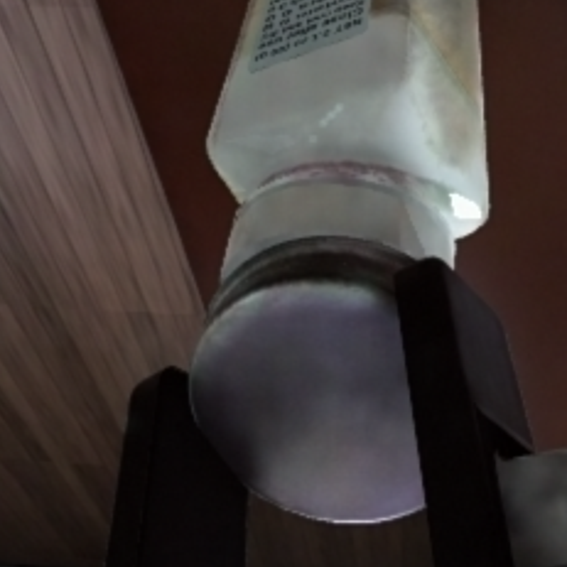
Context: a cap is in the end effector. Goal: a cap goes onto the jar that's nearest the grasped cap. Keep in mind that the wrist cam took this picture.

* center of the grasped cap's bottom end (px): [342, 358]
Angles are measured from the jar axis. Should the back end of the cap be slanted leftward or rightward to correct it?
It should be slanted rightward.
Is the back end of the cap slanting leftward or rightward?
It slants leftward.
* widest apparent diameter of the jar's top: 234 px
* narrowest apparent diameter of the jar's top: 128 px
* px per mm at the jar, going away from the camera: 3.3
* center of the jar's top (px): [335, 301]
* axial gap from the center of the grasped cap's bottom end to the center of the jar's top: 9.2 mm
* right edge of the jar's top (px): [453, 315]
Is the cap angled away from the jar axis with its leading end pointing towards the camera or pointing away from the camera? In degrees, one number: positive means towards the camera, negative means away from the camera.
-21
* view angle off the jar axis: 60°
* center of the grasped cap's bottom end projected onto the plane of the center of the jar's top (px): [348, 303]
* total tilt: 21°
